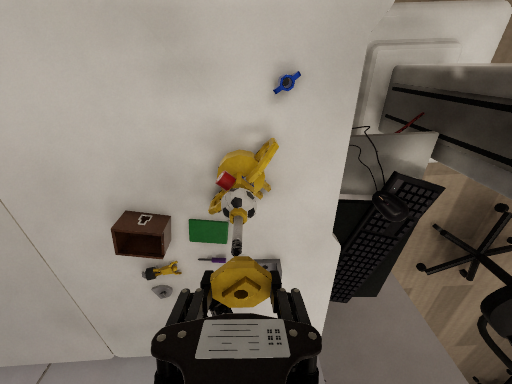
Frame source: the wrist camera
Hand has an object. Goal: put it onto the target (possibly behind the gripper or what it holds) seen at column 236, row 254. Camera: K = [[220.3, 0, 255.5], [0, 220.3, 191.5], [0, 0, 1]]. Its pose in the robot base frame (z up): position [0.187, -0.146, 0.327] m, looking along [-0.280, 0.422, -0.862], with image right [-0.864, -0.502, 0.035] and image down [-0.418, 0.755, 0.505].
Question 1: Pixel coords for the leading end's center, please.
(241, 267)
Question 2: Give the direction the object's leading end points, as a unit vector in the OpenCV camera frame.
[-0.04, -0.49, 0.87]
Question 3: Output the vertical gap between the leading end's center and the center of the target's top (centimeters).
1.24 cm
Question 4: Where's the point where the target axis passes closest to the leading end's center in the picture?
(235, 264)
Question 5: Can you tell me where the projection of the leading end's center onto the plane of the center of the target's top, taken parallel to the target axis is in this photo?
(242, 256)
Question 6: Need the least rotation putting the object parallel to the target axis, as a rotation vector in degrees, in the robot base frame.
[-1, 0, 0]
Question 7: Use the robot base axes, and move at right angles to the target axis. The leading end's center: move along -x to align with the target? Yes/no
No
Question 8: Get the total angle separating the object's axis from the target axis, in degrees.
1°
